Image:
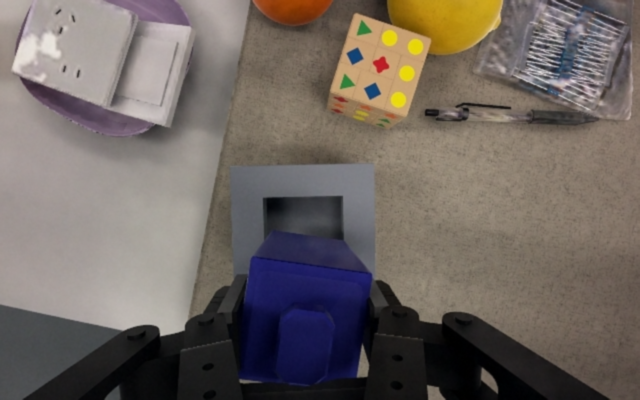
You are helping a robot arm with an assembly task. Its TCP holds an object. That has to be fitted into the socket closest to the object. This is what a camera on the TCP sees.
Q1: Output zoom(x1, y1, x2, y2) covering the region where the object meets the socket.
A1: zoom(210, 100, 510, 400)
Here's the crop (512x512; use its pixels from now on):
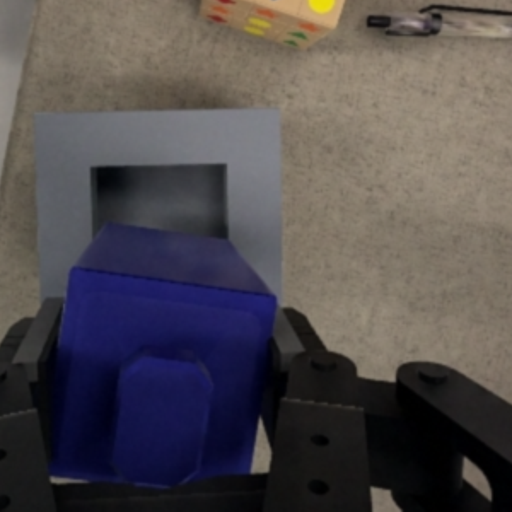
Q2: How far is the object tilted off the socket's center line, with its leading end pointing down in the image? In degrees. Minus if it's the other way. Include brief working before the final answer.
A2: Leading end at (158, 293)
50 mm back along its center line: (159, 341)
If it were straight, that would be at (153, 346)
The difference has a component of 4.7 px up in the image
At about 3.81 px/mm, that's 4.7 / 3.81 = 1.2 mm
Its rear end leans asin(1.2 / 50) = 1° that way, so its leading end points down in the image
Answer: 1
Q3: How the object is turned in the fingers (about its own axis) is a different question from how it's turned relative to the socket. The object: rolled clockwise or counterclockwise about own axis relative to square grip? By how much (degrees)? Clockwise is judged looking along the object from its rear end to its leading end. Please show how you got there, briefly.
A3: Across its leading end, its midline runs from (94, 284) to (221, 302)
Square in the fingers, that would run from (94, 296) to (222, 291)
So it's rolled about 10° clockwise
Answer: 10 deg clockwise
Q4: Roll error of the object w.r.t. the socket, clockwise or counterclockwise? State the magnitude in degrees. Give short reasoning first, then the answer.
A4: Across its leading end, its midline runs from (94, 284) to (221, 302)
Matched to the socket, that would run from (94, 296) to (222, 291)
So it's rolled about 10° clockwise
Answer: 10 deg clockwise
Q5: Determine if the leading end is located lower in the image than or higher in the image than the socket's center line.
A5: Lower
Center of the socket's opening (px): (160, 232)
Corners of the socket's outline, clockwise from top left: (89, 165), (227, 162), (230, 298), (93, 302)
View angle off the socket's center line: 10 deg
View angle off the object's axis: 14 deg
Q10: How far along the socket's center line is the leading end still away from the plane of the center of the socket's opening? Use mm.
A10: Can't tell exactly when looking along the axis: about 5 to 26 mm. A side view would settle it.
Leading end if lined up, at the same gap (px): (159, 237)
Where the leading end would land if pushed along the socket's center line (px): (159, 286)
